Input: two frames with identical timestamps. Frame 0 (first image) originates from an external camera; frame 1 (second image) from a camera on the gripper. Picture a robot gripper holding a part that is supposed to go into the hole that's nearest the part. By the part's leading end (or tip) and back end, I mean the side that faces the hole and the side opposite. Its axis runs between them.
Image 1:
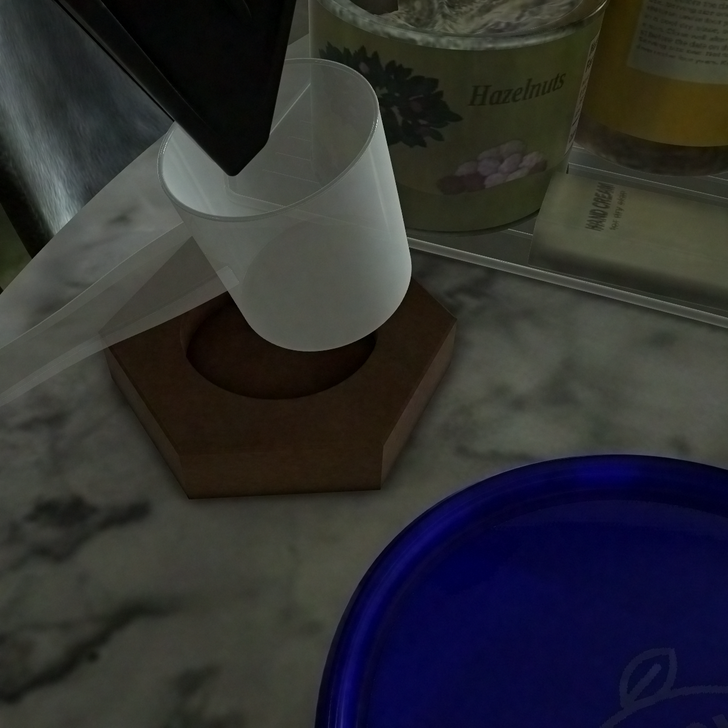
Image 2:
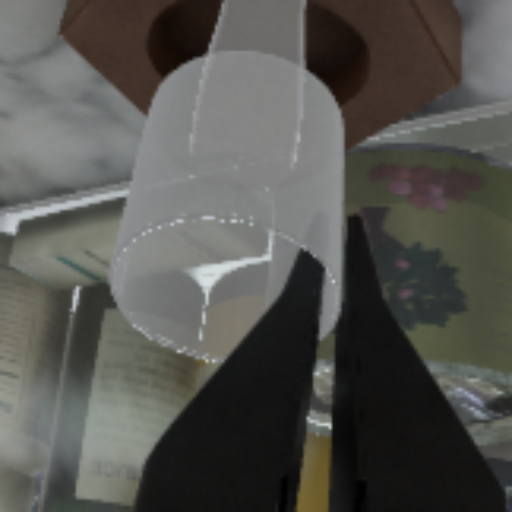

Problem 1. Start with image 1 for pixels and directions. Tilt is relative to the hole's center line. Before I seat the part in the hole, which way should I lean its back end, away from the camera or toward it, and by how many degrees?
Away from the camera, by 7 degrees.
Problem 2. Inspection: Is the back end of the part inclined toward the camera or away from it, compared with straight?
The back end is inclined 7° toward the camera.
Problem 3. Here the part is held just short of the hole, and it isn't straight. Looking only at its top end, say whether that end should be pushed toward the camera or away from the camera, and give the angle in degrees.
Away from the camera, 7°
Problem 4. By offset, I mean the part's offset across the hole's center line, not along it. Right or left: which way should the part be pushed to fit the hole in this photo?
It should be pushed to the left.
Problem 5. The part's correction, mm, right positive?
-11.7 mm
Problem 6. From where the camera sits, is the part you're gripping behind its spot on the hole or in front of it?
Behind
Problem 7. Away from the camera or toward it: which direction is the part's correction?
Toward the camera.
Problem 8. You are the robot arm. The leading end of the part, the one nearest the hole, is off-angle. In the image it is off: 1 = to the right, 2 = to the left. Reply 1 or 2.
1
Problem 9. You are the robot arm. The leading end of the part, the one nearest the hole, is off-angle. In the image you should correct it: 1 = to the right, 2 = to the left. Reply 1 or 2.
2
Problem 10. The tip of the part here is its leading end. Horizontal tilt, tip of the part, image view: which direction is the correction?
Left
